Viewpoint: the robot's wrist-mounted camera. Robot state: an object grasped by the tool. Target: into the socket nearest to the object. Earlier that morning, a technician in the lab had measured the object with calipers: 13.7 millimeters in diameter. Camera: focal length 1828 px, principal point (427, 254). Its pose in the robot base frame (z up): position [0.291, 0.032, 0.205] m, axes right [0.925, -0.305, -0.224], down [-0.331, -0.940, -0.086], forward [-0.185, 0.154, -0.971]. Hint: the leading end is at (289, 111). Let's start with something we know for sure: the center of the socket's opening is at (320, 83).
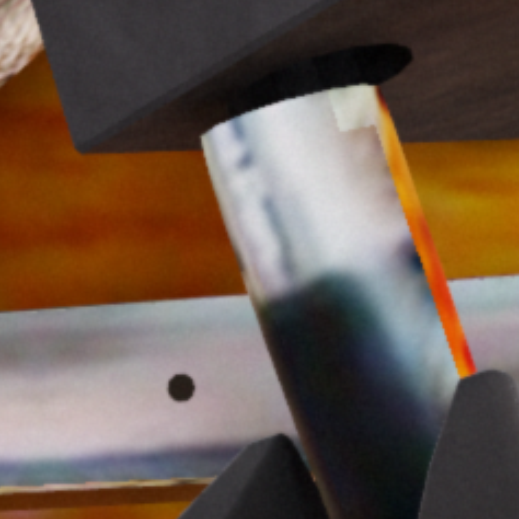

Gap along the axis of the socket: 2.2 mm
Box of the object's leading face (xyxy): [199, 78, 378, 142]

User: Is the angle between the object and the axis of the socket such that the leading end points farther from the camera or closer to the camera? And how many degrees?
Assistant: Closer, 5 degrees

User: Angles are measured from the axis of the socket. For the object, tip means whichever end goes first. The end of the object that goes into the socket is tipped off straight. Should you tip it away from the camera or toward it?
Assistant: away

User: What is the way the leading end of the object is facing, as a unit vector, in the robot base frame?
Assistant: [0.01, 1.00, 0.09]
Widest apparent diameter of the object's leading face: 186 px
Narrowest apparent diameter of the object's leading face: 30 px
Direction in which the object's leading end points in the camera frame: [-0.31, -0.95, 0.06]

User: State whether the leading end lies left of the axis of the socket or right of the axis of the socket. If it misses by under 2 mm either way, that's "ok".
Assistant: Left
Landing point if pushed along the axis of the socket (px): (280, 81)

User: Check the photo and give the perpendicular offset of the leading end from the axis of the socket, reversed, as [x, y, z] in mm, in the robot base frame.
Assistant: [1.8, 0.0, -4.2]

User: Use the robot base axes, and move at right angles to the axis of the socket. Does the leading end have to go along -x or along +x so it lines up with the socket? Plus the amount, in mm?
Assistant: +x, 1.8 mm

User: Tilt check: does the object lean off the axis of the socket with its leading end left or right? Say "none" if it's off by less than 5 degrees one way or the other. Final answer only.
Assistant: none
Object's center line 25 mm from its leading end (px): (400, 448)

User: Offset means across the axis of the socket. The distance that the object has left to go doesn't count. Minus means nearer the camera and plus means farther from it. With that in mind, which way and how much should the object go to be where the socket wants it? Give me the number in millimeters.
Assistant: +3.7 mm

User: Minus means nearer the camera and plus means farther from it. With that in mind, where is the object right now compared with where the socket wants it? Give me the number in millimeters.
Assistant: -3.7 mm
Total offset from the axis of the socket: 4.6 mm
